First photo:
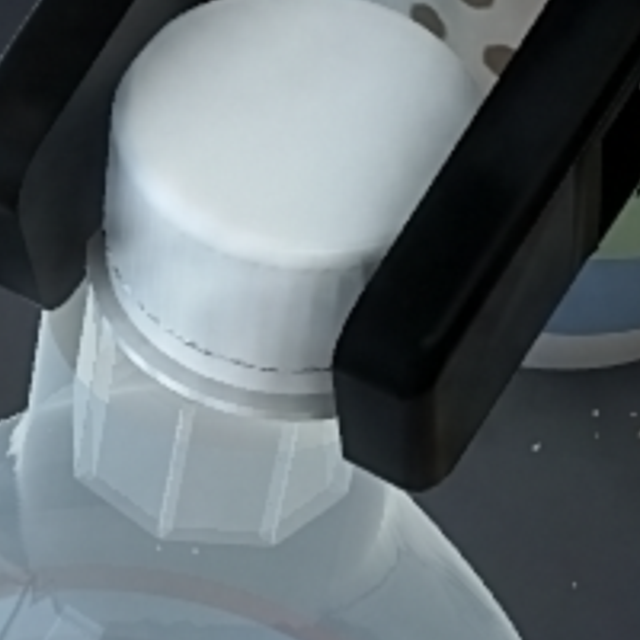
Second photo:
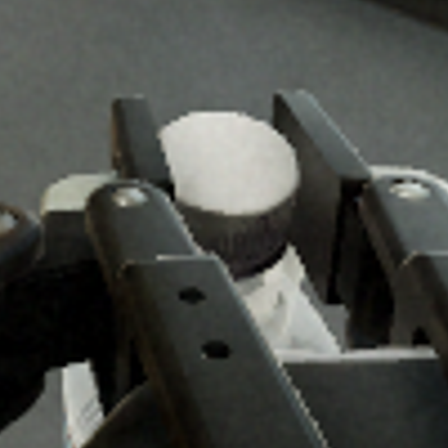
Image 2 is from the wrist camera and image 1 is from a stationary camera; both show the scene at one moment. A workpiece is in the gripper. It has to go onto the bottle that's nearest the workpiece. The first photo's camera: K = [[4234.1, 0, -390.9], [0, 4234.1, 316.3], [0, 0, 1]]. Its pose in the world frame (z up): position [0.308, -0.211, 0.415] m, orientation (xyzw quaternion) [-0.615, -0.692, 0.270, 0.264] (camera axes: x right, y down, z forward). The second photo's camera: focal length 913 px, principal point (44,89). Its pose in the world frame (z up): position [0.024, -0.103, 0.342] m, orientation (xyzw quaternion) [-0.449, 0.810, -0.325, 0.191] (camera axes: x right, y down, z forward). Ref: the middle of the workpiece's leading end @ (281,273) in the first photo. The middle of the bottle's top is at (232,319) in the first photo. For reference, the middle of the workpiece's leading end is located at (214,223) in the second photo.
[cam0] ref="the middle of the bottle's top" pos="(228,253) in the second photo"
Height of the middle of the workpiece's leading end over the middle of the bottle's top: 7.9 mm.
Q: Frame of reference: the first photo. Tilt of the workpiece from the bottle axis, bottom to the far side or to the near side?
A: far side

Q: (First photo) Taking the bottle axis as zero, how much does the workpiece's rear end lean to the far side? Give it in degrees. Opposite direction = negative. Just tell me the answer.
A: -5

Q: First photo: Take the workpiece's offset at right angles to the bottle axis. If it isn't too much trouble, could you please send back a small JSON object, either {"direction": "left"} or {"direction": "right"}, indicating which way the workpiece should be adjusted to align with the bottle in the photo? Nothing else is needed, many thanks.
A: {"direction": "left"}

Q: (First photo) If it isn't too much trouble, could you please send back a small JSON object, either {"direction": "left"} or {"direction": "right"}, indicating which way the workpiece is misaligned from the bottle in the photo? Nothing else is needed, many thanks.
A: {"direction": "right"}

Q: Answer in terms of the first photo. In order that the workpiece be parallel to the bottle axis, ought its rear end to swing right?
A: yes

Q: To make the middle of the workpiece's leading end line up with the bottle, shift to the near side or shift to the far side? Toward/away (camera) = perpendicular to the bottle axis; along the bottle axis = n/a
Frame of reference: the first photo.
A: far side

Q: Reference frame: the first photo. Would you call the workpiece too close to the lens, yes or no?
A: Yes

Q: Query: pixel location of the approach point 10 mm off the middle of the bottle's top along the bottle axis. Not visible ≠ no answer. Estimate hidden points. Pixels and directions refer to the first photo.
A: (252,220)

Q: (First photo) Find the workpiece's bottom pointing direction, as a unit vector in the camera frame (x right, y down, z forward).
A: [0.03, 0.65, 0.76]

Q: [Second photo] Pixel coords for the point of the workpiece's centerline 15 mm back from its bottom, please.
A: (223,164)

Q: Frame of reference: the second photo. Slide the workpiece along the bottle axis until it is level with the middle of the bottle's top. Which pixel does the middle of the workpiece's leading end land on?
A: (209,248)

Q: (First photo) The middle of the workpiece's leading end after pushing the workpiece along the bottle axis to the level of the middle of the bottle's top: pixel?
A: (265,351)
